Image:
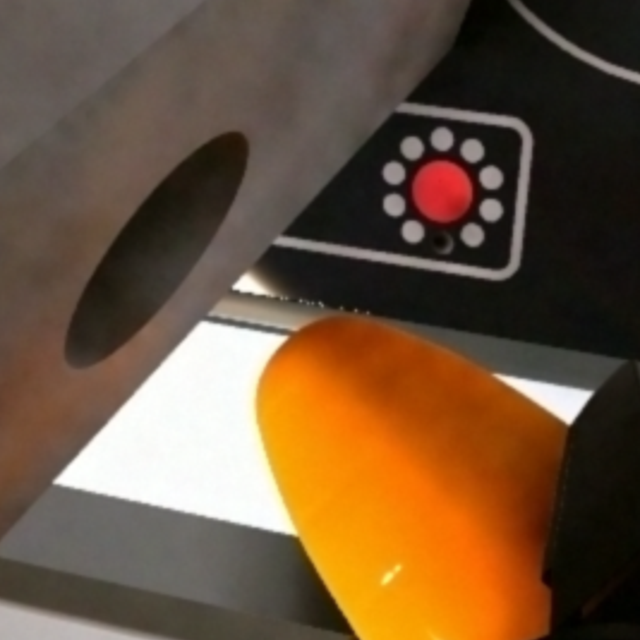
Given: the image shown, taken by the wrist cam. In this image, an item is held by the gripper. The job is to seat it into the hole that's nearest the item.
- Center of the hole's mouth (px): x=162, y=250
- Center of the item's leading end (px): x=284, y=343
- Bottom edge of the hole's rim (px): x=74, y=368
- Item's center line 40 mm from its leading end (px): x=525, y=590
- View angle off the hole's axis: 74 degrees
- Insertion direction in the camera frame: [-0.83, -0.54, 0.10]
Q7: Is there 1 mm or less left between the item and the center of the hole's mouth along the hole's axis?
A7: No
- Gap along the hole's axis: 15 mm
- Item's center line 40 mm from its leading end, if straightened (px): x=567, y=535
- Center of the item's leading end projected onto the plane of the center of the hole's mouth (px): x=182, y=273
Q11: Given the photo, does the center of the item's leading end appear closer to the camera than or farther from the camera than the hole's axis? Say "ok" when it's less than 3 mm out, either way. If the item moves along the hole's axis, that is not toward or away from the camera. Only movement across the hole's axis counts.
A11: Farther
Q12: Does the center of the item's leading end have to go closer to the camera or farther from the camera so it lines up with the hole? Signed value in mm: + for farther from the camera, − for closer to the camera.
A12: -13
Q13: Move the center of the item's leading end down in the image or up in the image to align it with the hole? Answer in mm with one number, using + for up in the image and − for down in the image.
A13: 1
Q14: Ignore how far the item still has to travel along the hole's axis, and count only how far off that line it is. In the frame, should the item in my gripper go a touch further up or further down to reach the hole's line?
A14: up
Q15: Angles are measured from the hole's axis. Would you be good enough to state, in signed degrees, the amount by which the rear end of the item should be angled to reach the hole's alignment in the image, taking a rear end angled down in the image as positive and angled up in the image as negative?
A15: -11°
